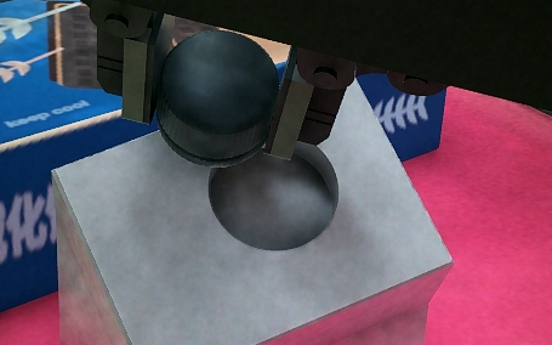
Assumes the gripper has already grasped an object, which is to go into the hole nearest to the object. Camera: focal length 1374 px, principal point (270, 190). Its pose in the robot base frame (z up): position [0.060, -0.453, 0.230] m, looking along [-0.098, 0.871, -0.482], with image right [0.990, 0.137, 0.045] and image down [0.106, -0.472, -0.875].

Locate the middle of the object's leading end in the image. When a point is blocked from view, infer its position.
(214, 116)

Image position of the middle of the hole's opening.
(274, 189)

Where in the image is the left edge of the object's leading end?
(156, 103)

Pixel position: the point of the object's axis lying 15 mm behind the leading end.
(220, 85)

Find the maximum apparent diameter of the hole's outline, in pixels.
131 px

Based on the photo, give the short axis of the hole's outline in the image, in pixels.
120 px

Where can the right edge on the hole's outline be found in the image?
(338, 202)

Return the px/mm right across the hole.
4.1

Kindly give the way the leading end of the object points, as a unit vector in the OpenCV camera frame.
[-0.12, 0.43, 0.89]

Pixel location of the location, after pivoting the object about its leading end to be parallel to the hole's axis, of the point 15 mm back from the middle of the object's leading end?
(218, 87)

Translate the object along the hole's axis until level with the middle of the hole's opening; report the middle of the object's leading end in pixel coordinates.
(211, 135)

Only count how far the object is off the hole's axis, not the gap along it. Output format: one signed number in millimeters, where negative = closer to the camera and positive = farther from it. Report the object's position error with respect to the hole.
10.7

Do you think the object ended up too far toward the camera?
No

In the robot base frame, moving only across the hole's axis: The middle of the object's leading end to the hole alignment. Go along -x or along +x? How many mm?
+x, 17.0 mm

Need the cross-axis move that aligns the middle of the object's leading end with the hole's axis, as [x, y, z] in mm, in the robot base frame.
[17.0, -7.5, -9.0]

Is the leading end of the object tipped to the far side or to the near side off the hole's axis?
near side

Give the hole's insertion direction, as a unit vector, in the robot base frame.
[-0.15, 0.60, -0.79]
